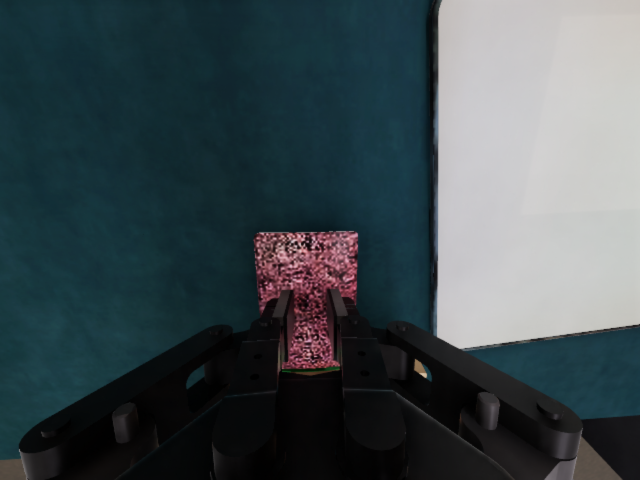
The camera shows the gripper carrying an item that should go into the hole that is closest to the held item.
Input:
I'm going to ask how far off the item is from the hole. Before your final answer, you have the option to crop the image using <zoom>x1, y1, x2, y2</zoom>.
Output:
<zoom>190, 200, 420, 430</zoom>
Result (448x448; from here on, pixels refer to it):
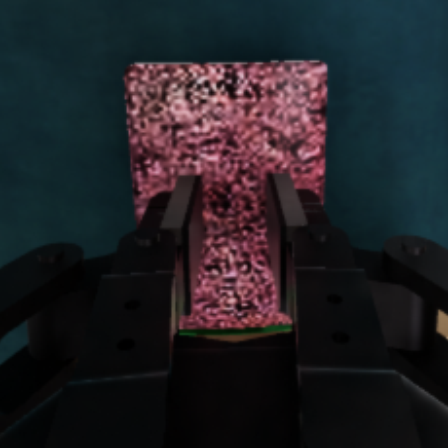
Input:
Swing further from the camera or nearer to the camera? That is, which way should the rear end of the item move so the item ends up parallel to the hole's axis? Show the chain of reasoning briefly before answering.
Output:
Leading end at [232, 325]
50 mm back along its center line: [229, 185]
If it were straight, that would be at [229, 190]
The difference has a component of 5.5 px further from the camera
At about 1.79 px/mm, that's 5.5 / 1.79 = 3.1 mm
Its rear end leans asin(3.1 / 50) = 4° that way, so its leading end points nearer to the camera
So: Nearer
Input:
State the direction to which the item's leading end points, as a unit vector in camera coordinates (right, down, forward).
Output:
[0.01, 0.96, 0.27]
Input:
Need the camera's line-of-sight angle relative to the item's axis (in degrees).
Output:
49 degrees
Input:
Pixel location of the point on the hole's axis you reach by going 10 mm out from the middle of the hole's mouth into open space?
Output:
[230, 304]
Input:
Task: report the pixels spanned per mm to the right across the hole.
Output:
3.1
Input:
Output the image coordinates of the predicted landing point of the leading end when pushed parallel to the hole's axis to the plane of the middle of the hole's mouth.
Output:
[232, 327]
